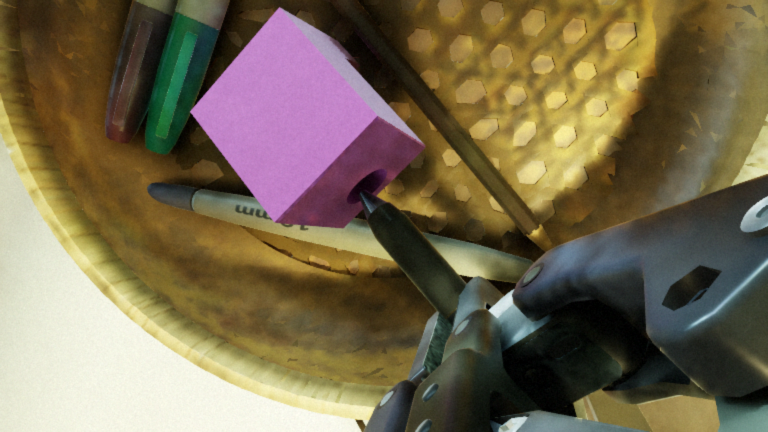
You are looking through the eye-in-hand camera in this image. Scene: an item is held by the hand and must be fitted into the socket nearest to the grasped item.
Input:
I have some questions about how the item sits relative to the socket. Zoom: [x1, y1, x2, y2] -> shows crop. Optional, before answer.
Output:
[270, 110, 460, 300]
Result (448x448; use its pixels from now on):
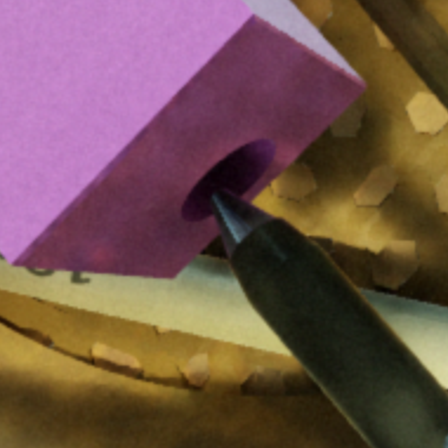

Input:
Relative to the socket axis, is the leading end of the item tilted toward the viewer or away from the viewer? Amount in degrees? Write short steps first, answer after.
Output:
If it were straight, the item would be seen about 70° from end-on
It's seen about 70° from end-on
Its back end leans 70 - 70 = 0°
Answer: 0°

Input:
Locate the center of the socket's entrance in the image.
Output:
[229, 180]

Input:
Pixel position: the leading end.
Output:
[215, 194]

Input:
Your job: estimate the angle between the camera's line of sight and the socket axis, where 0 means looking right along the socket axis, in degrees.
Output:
70

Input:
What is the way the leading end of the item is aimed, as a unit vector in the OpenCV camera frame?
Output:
[-0.62, -0.73, 0.29]

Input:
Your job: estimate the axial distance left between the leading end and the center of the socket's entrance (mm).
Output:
0.3

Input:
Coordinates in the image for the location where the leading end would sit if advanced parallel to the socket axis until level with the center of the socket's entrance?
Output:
[214, 192]

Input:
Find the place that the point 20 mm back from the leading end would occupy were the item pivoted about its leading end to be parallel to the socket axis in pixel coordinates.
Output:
[315, 313]
